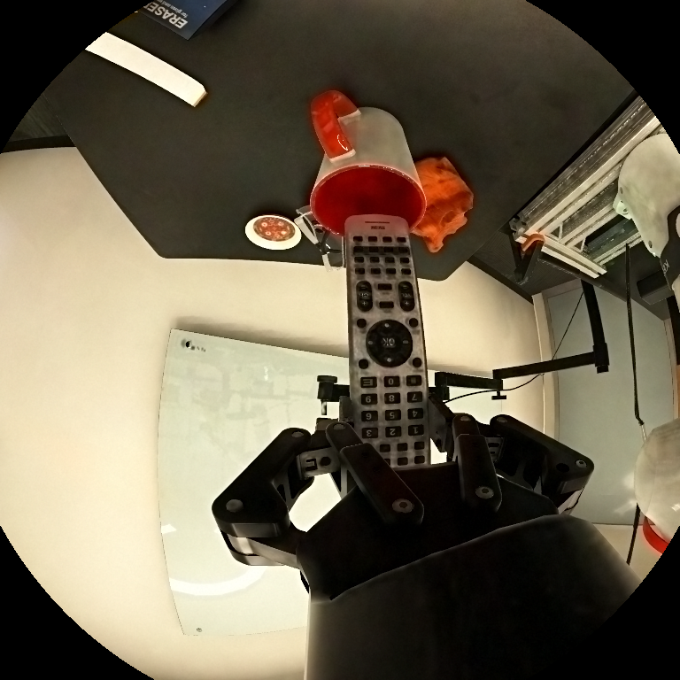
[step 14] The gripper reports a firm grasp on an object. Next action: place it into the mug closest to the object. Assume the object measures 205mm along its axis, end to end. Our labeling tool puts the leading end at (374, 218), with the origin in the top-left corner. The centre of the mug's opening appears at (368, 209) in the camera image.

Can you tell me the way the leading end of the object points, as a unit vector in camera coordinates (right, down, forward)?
[-0.02, -0.97, 0.25]
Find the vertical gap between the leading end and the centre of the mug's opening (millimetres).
5.6
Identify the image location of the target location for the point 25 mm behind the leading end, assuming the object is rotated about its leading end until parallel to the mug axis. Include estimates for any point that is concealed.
(374, 244)
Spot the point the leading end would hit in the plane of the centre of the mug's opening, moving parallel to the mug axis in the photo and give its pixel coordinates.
(374, 213)
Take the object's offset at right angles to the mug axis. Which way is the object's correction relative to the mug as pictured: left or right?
Left
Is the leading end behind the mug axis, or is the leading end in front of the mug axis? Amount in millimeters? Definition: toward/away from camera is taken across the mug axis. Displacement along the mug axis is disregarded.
5.4 mm behind
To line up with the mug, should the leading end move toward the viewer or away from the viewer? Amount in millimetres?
5.4 mm toward
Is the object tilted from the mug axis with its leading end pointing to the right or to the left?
left
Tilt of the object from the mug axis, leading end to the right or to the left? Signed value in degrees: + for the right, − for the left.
-4
